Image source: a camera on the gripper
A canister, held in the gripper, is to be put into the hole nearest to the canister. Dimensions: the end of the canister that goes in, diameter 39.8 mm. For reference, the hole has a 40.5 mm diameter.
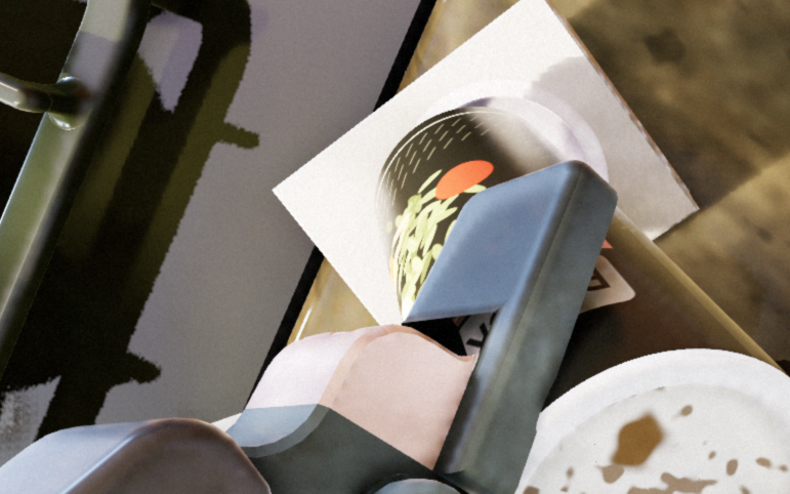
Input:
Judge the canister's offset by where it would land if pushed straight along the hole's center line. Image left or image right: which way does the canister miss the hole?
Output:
Image left
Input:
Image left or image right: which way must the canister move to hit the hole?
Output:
Image right
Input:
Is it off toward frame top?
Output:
Yes
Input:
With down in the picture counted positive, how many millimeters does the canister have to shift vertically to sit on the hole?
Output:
1.3 mm
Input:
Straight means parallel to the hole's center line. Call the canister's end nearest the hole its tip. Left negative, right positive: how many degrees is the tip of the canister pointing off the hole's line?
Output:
-18°
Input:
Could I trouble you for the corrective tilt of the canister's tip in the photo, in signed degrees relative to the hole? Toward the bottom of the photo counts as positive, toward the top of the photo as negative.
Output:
+7°
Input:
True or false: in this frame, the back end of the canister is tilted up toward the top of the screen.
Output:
False
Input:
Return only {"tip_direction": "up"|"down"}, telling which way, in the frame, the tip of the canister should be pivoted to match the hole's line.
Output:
{"tip_direction": "down"}
